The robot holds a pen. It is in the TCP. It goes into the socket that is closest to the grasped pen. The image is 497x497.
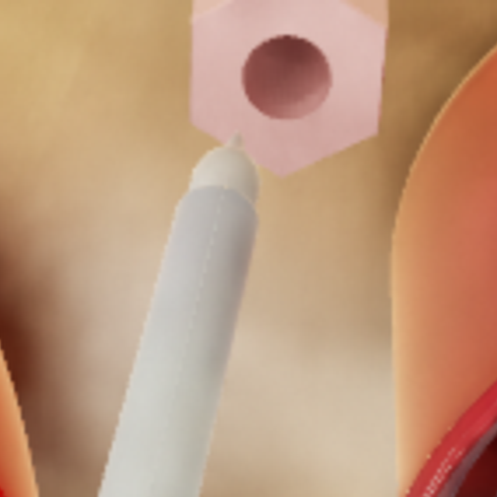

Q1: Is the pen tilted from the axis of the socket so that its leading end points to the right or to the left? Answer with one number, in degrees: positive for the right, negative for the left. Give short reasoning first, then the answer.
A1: Leading end at (239, 132)
30 mm back along its center line: (189, 331)
If it were straight, that would be at (225, 289)
The difference has a component of 33.4 px to the left
At about 11.21 px/mm, that's 33.4 / 11.21 = 3.0 mm
Its back end leans asin(3.0 / 30) = 6° that way, so its leading end points to the right
Answer: 6
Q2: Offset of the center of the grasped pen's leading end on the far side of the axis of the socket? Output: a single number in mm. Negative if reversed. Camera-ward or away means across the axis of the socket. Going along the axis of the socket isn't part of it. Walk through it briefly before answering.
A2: Leading end at (239, 132), socket at (286, 78)
Gap along the axis ≈ 9.1 mm
Pushed straight in, it lands at (242, 91)
Its miss has a component of 16.3 px further from the camera
Scale that way ≈ 9.09 px/mm
Offset = 16.3 / 9.09 = 1.8 mm
Answer: 1.8
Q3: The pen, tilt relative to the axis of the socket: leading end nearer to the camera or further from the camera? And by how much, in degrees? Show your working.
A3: Leading end at (239, 132)
30 mm back along its center line: (189, 331)
If it were straight, that would be at (225, 289)
The difference has a component of 48.2 px further from the camera
At about 9.65 px/mm, that's 48.2 / 9.65 = 5.0 mm
Its back end leans asin(5.0 / 30) = 10° that way, so its leading end points nearer to the camera
Answer: nearer, 10°
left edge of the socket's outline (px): (241, 75)
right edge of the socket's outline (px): (331, 81)
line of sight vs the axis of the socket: 25°
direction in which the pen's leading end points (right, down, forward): [0.14, -0.76, 0.63]
